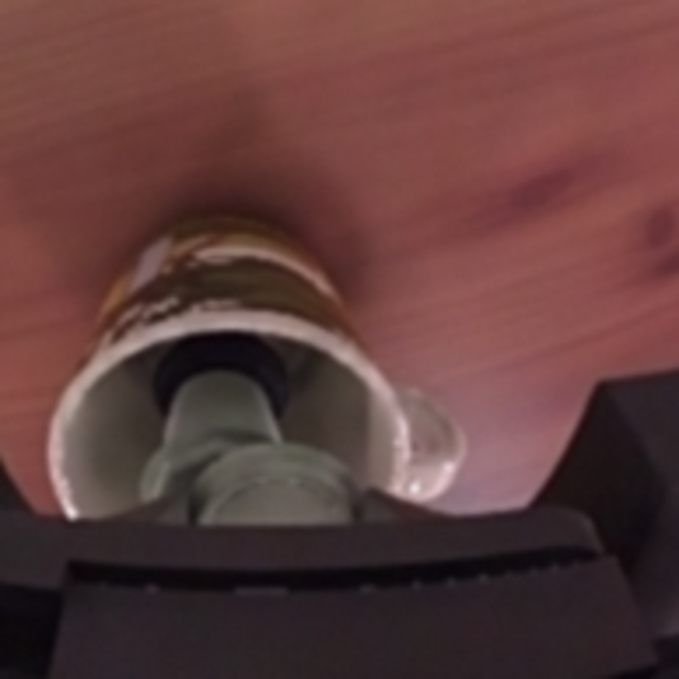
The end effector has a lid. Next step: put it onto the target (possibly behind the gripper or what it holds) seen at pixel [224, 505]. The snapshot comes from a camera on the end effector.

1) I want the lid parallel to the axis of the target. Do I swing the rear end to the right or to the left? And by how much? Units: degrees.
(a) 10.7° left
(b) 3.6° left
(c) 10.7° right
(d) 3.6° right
d
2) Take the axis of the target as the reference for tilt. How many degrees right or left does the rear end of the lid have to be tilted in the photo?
3.6° right.
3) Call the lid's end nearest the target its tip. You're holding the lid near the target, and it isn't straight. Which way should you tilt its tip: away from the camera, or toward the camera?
toward
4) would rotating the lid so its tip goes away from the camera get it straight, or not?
no
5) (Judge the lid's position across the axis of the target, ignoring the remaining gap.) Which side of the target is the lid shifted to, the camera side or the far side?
The camera side, 2.1 mm.
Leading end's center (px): (276,518)
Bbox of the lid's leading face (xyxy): [186, 442, 366, 585]
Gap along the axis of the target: 7.9 mm
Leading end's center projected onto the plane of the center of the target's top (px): (273,494)
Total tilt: 10.0°
